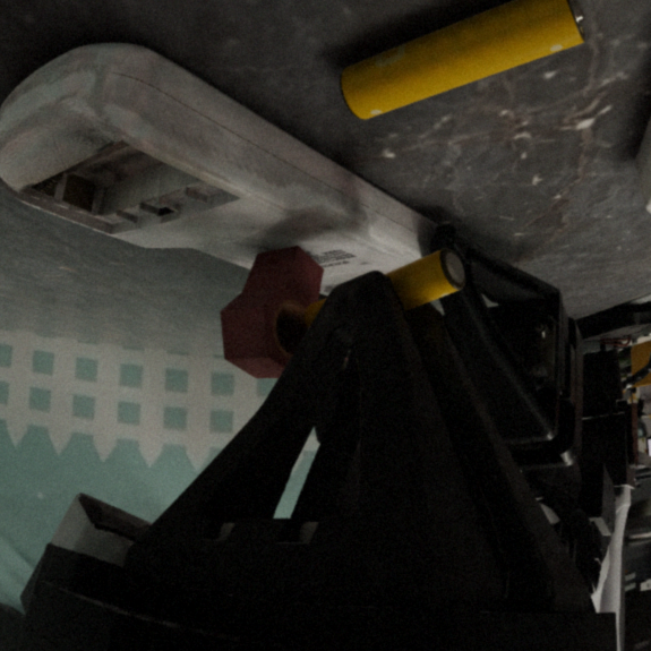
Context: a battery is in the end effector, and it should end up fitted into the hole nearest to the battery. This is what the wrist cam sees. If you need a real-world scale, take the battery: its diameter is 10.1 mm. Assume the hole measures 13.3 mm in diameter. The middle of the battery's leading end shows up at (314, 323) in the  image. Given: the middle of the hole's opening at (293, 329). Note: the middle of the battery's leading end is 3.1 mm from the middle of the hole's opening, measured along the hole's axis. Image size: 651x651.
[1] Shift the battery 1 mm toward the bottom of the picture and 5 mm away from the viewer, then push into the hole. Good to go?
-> Not yet. That move goes the wrong way. Swing the battery's back end 10.9 deg toward the bottom of the picture and 2.9 deg away from the viewer, pivoting on its leading end. Shift the battery 1 mm toward the bottom of the picture and 5 mm toward the viewer. Then slide it straight in.
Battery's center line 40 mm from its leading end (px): (443, 272)
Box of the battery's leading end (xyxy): [300, 305, 326, 341]
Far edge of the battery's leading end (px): (326, 321)
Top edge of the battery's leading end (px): (309, 305)
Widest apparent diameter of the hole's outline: 51 px
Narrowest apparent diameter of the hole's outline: 32 px
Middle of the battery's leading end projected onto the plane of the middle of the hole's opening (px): (304, 324)
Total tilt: 11.3 deg
